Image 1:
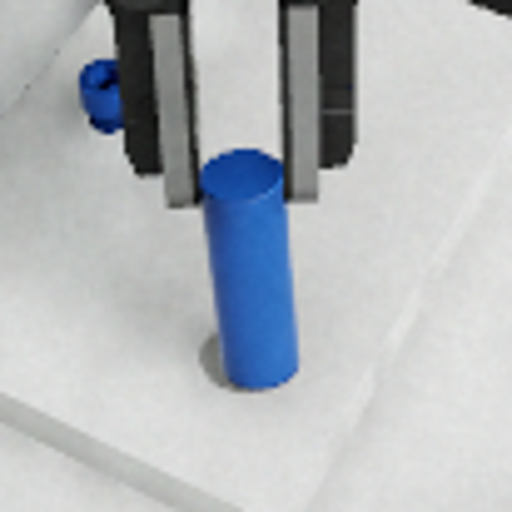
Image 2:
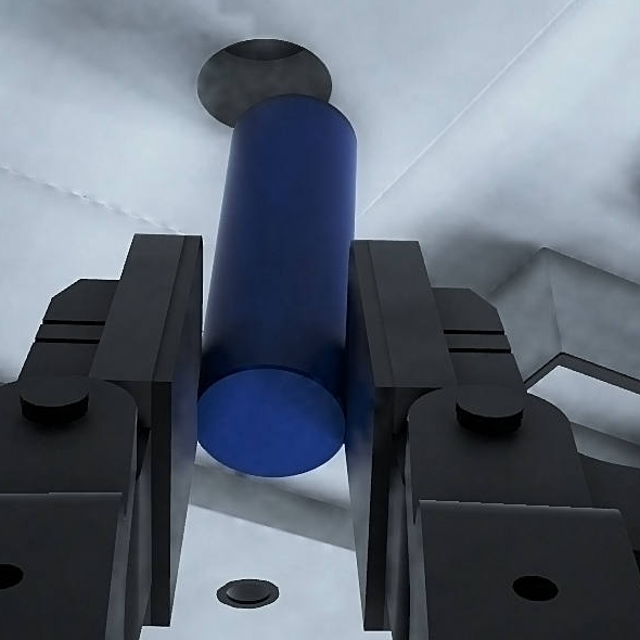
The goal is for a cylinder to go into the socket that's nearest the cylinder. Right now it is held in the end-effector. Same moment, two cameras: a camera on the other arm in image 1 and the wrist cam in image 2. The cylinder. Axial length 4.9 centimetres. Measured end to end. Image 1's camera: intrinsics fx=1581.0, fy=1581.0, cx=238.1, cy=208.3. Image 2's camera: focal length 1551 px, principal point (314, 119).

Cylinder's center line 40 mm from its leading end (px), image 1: (244, 212)
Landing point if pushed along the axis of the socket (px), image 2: (293, 115)
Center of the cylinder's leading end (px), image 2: (294, 143)
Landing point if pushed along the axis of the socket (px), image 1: (261, 377)
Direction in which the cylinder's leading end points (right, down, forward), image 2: [0.04, -0.57, 0.82]
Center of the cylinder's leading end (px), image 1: (261, 364)
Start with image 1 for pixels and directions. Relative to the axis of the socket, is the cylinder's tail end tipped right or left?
Left
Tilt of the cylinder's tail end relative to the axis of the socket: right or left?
Left
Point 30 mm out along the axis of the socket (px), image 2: (266, 275)
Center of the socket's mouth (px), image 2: (264, 88)
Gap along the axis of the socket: 5 mm
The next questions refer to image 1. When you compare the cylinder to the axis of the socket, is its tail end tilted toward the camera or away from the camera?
Away
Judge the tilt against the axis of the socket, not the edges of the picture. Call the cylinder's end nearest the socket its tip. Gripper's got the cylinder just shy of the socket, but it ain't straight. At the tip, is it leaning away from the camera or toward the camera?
Toward
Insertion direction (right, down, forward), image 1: [0.00, 0.63, 0.78]
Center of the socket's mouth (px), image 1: (241, 357)
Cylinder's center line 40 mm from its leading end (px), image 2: (274, 362)
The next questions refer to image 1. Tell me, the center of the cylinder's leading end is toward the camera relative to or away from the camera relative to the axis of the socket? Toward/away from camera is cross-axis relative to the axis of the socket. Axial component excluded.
Toward
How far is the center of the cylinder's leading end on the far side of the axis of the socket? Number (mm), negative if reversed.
-5
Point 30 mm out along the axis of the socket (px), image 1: (241, 270)
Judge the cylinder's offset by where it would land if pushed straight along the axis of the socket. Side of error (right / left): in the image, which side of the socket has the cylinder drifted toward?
Right
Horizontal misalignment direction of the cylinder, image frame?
right
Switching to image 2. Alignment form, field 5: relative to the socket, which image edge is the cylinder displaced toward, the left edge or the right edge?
Right edge
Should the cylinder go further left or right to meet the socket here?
left
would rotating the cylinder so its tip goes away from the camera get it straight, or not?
no
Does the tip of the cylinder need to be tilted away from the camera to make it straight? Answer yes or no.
no
